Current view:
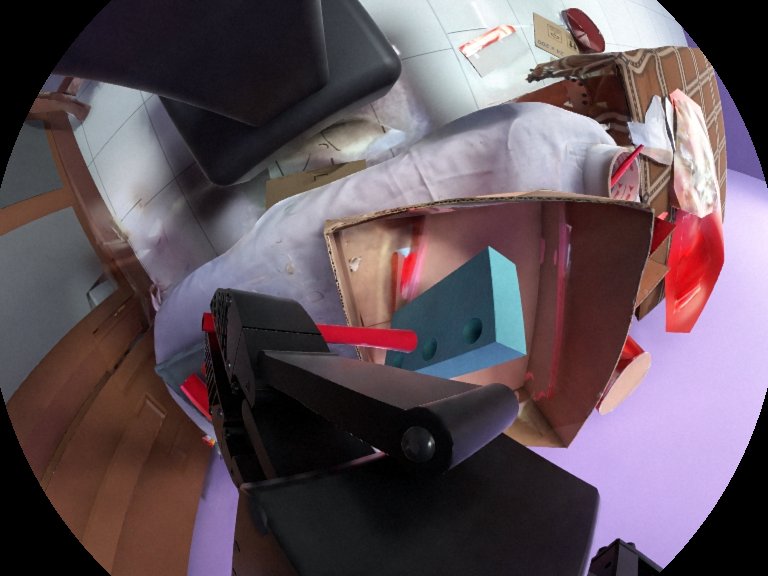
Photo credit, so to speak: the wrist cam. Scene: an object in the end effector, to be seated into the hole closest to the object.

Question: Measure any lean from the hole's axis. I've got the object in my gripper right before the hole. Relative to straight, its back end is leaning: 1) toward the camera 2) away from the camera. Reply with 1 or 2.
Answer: 1
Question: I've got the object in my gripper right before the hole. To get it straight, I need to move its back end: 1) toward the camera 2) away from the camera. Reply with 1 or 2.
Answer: 2
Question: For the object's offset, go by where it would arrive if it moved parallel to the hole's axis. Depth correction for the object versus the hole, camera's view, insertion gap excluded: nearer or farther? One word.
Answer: farther
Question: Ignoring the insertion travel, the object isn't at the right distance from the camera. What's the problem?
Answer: It's too close to the camera.
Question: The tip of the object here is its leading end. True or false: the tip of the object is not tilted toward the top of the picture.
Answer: False
